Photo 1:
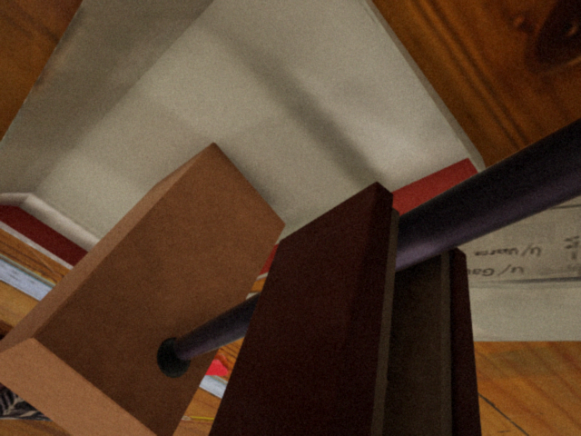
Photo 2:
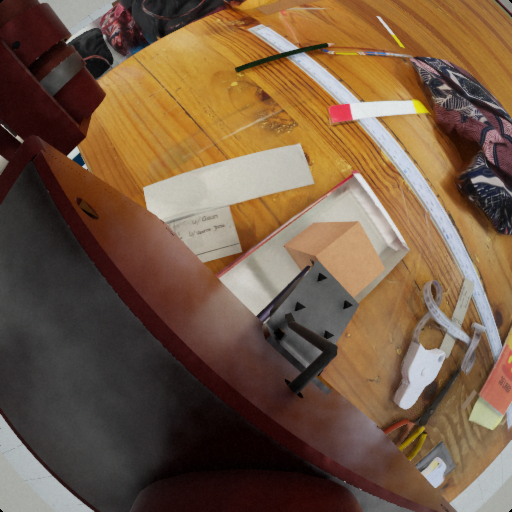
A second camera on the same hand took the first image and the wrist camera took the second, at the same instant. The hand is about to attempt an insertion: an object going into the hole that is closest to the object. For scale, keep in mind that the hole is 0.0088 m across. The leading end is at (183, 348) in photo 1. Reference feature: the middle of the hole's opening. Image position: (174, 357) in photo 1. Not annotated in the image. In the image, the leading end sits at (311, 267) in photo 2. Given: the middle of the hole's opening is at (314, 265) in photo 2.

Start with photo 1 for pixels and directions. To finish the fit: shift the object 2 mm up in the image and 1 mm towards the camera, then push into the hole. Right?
Not yet. That move goes the wrong way. Swing the object's tail end 4° down in the image and 7° away from the camera, pivoting on its leading end. Move the object 2 mm down in the image and 1 mm towards the camera. Then push it straight in.
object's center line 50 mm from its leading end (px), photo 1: (304, 290)
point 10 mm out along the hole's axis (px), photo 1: (196, 350)
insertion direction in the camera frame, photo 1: [-0.72, 0.35, 0.60]
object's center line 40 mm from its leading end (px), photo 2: (272, 307)
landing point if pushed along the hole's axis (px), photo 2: (314, 265)
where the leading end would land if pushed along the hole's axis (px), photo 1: (176, 350)
